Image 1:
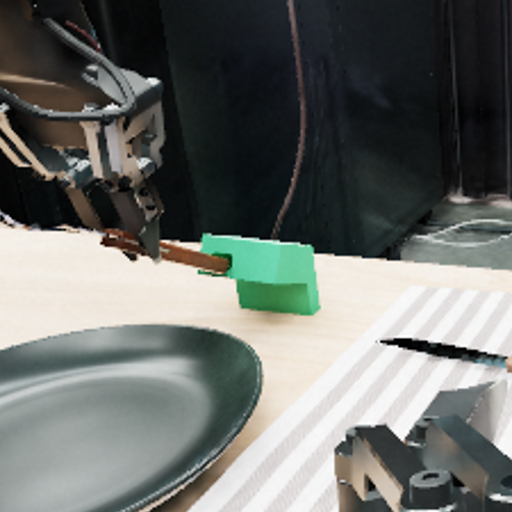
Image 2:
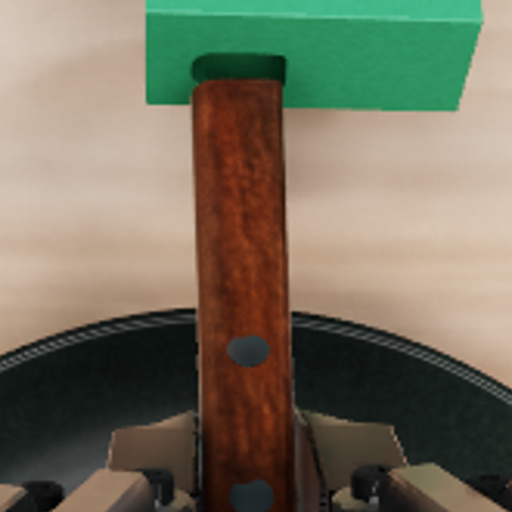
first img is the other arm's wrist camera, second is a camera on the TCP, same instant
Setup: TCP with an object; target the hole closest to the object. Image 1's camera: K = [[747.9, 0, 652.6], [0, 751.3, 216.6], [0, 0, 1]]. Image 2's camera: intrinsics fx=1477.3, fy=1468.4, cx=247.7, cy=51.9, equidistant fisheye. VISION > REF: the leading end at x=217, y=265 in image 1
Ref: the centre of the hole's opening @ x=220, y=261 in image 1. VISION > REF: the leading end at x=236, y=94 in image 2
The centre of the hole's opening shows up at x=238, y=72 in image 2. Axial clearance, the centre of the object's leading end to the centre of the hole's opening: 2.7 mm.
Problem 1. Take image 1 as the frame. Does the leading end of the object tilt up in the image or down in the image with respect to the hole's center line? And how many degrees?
down, 9°
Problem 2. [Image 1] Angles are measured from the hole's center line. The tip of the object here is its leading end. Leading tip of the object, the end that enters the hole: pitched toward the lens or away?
Away
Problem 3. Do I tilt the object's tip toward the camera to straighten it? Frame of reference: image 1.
Yes.
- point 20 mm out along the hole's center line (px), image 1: x=201, y=260
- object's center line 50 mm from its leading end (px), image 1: x=168, y=253
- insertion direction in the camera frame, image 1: [0.10, 0.07, 0.99]
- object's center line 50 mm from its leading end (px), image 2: x=243, y=312
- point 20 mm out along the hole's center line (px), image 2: x=238, y=162
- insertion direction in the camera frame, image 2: [0.00, -0.80, 0.60]
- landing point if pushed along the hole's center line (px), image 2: x=236, y=82
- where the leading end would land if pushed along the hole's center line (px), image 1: x=219, y=265
